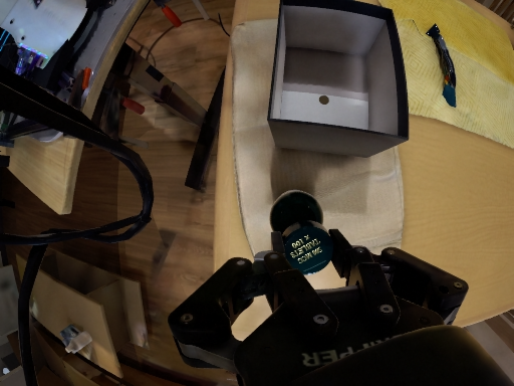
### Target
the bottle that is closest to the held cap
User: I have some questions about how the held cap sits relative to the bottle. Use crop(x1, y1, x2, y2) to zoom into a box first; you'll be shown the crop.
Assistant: crop(250, 180, 380, 310)
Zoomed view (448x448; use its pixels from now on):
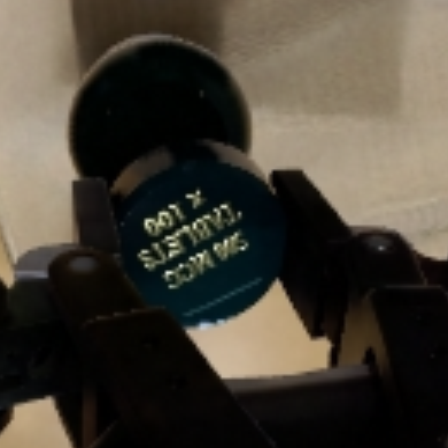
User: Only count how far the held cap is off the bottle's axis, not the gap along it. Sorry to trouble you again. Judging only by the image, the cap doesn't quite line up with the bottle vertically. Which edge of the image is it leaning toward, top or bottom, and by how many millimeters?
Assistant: Bottom, 15 mm
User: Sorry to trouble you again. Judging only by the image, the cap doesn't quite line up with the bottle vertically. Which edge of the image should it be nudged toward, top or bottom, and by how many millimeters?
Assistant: Top, 15 mm
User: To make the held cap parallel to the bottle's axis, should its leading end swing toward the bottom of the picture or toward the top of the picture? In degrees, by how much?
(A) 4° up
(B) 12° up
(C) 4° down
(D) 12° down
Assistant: D
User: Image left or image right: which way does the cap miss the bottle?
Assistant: Image right
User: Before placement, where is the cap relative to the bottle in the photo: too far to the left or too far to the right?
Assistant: It's too far to the right.
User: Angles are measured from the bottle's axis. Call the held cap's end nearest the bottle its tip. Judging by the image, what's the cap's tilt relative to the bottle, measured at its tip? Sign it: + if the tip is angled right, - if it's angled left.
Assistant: -5°
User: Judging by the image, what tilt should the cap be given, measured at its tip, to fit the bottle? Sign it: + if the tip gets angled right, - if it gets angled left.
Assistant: 5°
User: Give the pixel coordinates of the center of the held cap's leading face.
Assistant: (189, 222)
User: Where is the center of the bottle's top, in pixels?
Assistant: (163, 147)
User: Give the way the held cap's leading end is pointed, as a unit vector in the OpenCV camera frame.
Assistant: [0.05, -0.22, 0.97]
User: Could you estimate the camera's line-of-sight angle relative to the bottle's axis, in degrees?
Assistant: 9°
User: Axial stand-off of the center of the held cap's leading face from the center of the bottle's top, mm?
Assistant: Hard to tell when looking along the axis: about 0 to 14 mm. A look from the side would help.
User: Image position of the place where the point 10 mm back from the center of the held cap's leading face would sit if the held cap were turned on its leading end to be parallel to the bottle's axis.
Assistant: (192, 234)
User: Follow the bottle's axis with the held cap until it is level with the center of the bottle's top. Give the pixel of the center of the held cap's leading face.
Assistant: (186, 213)
